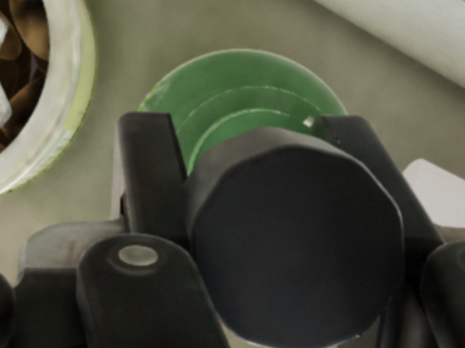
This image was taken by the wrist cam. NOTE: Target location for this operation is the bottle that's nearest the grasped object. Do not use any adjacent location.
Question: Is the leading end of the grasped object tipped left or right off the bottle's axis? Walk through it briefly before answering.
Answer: Leading end at (270, 222)
10 mm back along its center line: (288, 243)
If it were straight, that would be at (276, 229)
The difference has a component of 12.0 px right
At about 9.49 px/mm, that's 12.0 / 9.49 = 1.3 mm
Its tail end leans asin(1.3 / 10) = 7° that way, so its leading end points left
So: left
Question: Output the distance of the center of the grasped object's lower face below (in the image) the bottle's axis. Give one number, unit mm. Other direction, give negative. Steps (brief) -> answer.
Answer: Leading end at (270, 222), bottle at (263, 182)
Gap along the axis ≈ 30.7 mm
Pushed straight on, it lands at (257, 206)
Its miss has a component of 24.5 px down in the image
Scale that way ≈ 7.15 px/mm
Offset = 24.5 / 7.15 = 3.4 mm
So: 3.4
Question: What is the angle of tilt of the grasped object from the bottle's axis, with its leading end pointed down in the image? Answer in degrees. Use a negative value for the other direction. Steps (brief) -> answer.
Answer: Leading end at (270, 222)
10 mm back along its center line: (288, 243)
If it were straight, that would be at (276, 229)
The difference has a component of 13.3 px down in the image
At about 9.31 px/mm, that's 13.3 / 9.31 = 1.4 mm
Its tail end leans asin(1.4 / 10) = 8° that way, so its leading end points up in the image
So: -8
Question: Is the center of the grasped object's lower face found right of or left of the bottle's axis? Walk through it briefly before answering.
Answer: Leading end at (270, 222), bottle at (263, 182)
Gap along the axis ≈ 30.7 mm
Pushed straight on, it lands at (257, 206)
Its miss has a component of 5.3 px left
Scale that way ≈ 7.28 px/mm
Offset = 5.3 / 7.28 = 0.7 mm
So: left
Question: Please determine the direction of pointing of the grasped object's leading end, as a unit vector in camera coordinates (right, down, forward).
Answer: [0.02, -0.10, 0.99]
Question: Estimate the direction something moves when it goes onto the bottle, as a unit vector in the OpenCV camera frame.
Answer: [0.15, 0.04, 0.99]
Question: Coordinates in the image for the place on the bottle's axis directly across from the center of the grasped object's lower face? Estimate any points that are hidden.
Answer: (276, 193)
